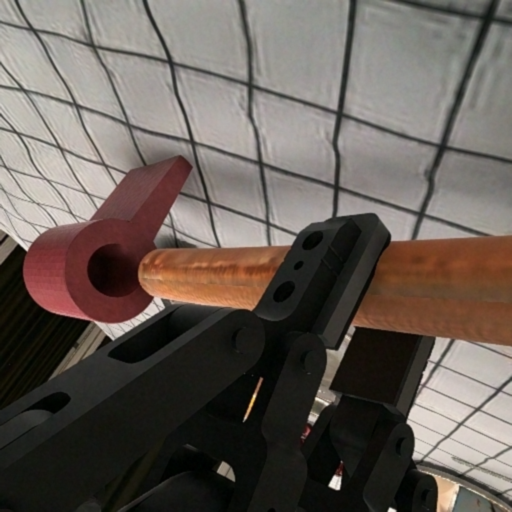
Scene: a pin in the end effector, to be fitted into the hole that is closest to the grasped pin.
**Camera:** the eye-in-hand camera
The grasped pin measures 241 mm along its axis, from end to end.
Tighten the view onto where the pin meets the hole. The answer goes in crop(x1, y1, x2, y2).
crop(70, 150, 340, 420)
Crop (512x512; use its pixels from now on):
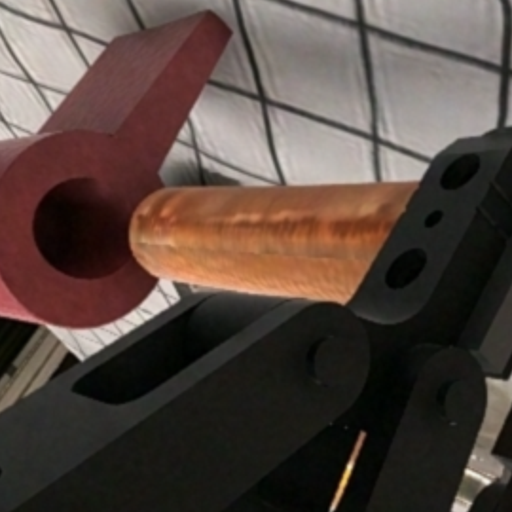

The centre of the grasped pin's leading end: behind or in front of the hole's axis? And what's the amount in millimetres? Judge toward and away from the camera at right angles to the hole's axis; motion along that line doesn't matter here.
behind, 19.2 mm

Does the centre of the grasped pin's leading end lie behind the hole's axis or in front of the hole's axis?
behind
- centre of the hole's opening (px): (87, 229)
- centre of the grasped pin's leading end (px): (173, 233)
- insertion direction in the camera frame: [-0.67, 0.01, 0.74]
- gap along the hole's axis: 8.3 mm
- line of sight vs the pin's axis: 27 deg

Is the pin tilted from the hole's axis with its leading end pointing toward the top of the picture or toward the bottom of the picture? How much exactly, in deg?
up, 1 deg
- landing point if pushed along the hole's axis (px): (156, 233)
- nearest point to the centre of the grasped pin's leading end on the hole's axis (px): (103, 229)

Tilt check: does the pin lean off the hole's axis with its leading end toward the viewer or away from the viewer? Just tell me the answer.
away

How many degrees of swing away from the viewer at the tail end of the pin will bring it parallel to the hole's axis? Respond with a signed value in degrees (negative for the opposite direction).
4

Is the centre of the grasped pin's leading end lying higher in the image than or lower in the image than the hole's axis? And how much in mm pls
lower, 0.6 mm
